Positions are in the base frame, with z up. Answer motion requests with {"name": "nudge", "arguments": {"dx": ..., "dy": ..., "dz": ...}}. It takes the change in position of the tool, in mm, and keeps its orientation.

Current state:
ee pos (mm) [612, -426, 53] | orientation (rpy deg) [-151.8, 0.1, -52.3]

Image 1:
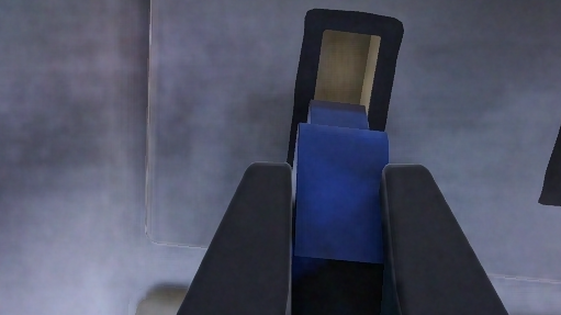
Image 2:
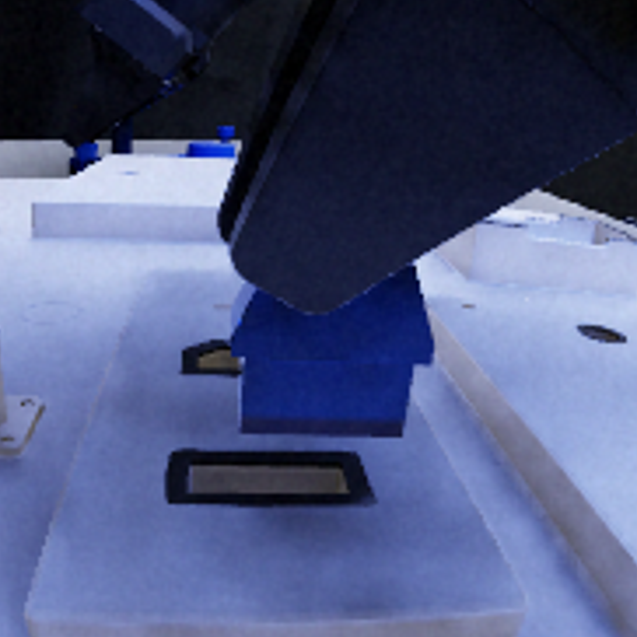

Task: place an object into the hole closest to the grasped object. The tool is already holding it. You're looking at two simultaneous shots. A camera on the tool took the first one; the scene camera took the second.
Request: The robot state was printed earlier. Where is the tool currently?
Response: [612, -426, 53]
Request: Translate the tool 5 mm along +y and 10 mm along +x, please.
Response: {"name": "nudge", "arguments": {"dx": 10, "dy": 5, "dz": 0}}
